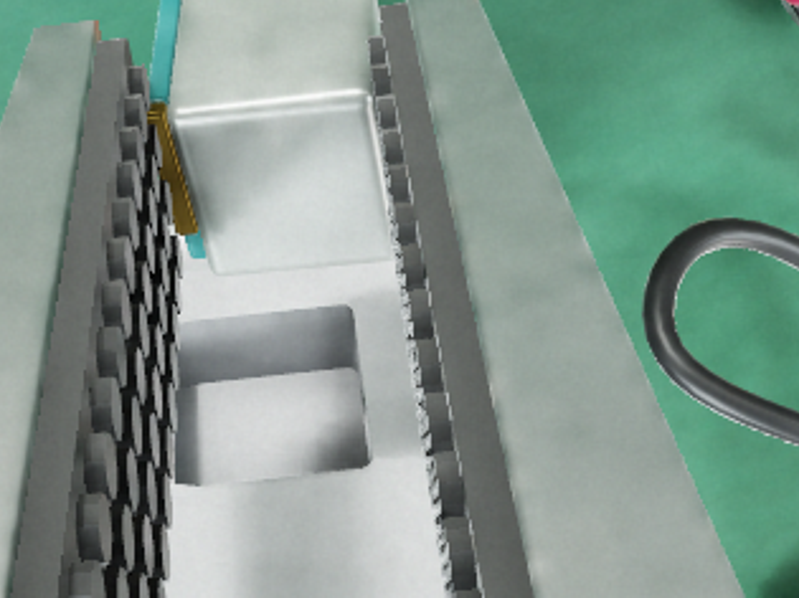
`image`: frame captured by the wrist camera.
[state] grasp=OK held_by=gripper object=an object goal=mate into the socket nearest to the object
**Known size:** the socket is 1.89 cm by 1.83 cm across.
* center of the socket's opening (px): [261, 392]
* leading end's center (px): [297, 200]
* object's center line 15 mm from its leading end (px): [265, 56]
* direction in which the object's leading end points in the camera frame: [0.15, 0.78, 0.60]
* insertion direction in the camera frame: [0.06, 0.76, 0.65]
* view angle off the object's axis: 45 degrees
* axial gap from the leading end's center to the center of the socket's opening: 30.0 mm
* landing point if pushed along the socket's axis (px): [321, 420]
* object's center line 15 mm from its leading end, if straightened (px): [283, 61]

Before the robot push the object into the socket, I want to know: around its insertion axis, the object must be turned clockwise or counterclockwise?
Counterclockwise

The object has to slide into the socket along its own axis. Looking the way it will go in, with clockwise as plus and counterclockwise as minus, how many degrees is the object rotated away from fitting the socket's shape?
+5°

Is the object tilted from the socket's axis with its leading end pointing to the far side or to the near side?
near side

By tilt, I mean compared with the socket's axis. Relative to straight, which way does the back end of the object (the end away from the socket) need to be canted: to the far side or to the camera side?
Camera side

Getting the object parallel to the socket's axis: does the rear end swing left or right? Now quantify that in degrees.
right, 5 degrees

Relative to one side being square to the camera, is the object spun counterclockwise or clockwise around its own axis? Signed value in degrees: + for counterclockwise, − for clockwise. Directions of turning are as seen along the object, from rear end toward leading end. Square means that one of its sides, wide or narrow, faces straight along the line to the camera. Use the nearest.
-10

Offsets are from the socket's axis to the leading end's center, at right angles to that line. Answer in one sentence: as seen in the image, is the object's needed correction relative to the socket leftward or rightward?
Its needed correction is leftward.

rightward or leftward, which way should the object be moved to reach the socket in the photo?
leftward

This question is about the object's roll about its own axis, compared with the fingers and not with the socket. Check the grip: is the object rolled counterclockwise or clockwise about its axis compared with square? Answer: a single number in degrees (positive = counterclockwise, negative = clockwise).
-5

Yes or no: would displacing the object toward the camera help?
No

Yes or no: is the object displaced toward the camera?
Yes
